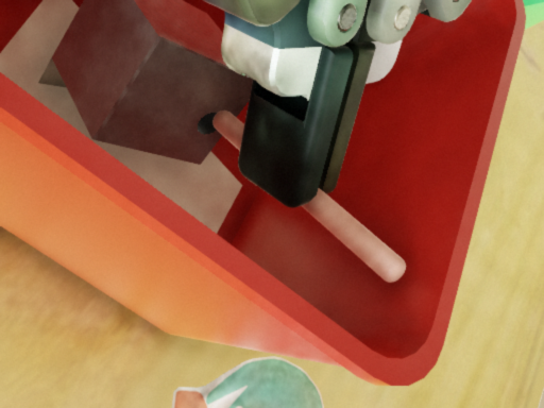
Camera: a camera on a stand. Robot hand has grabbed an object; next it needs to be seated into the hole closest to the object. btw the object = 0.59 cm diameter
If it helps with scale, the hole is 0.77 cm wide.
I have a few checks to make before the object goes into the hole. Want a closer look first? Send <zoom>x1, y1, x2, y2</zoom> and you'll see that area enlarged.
<zoom>140, 50, 250, 160</zoom>
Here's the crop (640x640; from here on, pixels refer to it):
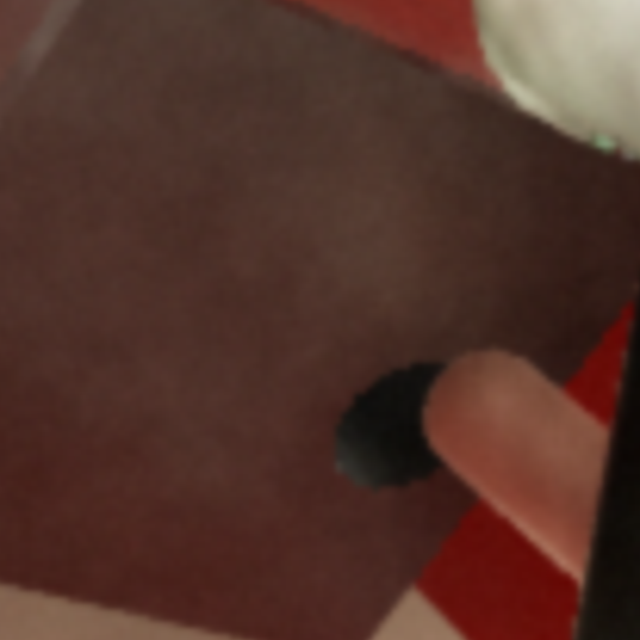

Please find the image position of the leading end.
(459, 389)

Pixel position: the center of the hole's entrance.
(408, 426)

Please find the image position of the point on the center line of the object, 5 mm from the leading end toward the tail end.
(523, 445)

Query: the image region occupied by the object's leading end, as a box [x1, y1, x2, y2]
[408, 334, 510, 444]

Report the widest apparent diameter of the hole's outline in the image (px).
162

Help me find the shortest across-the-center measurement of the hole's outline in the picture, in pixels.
107

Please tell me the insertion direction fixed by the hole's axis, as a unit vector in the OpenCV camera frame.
[-0.49, -0.71, 0.51]

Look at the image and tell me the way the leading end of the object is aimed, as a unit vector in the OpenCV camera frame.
[-0.63, -0.59, 0.51]

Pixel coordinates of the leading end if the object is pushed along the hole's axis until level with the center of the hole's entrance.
(438, 360)

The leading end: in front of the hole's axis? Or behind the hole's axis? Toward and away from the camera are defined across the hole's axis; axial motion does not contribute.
in front

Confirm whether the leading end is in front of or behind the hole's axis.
in front

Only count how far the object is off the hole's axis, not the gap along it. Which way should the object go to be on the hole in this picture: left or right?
left

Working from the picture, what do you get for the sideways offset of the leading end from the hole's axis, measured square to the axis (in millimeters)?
4.0
